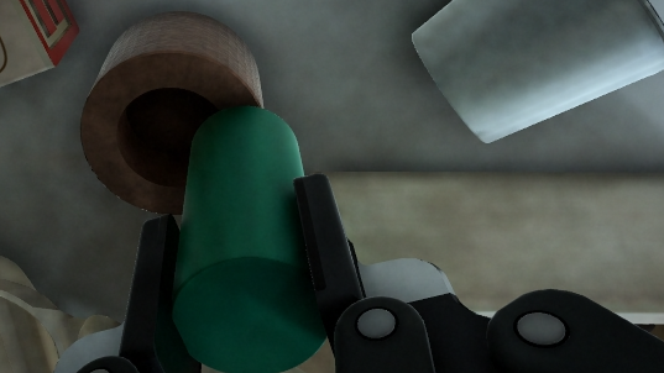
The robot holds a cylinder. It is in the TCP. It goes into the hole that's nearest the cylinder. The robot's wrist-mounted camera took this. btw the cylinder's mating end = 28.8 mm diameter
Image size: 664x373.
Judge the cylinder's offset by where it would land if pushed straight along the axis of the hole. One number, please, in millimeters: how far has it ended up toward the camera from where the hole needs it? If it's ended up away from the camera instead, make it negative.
-3 mm
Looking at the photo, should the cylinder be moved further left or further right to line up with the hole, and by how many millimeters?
Further left, 19 mm
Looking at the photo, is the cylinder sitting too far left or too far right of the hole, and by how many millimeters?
Too far right, 19 mm
